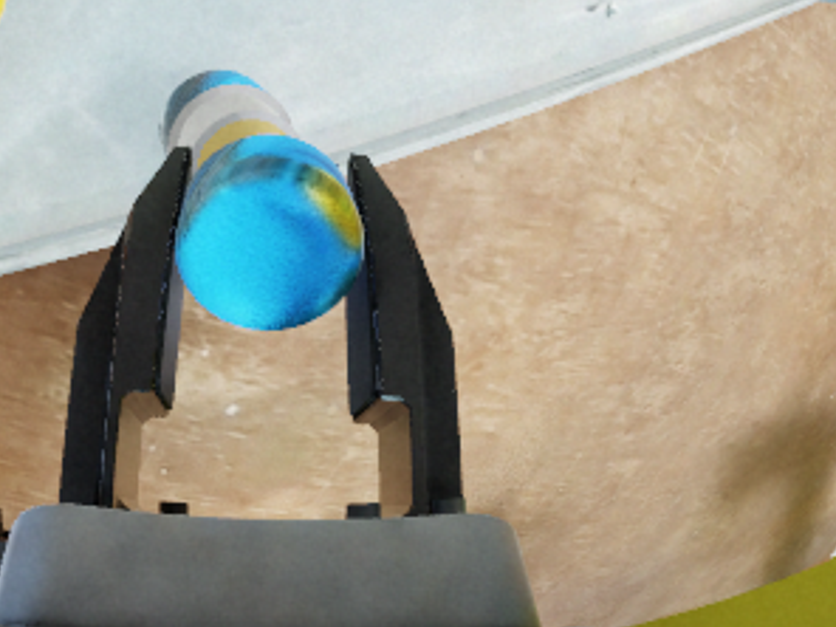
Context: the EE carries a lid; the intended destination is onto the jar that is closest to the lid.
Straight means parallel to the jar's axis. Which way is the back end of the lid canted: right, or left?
It's canted left.
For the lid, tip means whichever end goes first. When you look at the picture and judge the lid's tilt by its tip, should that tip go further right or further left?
The tip should go further left.
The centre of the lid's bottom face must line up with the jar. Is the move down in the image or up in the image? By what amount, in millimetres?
Up, 2.9 mm
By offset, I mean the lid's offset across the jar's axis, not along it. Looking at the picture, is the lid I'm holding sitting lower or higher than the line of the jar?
lower
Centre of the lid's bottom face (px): (268, 214)
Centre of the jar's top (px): (248, 169)
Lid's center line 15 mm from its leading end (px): (269, 245)
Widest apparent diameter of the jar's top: 121 px
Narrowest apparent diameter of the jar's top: 111 px
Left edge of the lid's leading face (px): (183, 214)
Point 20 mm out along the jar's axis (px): (271, 200)
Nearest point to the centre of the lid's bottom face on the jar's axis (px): (271, 200)
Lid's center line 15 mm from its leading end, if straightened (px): (289, 244)
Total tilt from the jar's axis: 14°
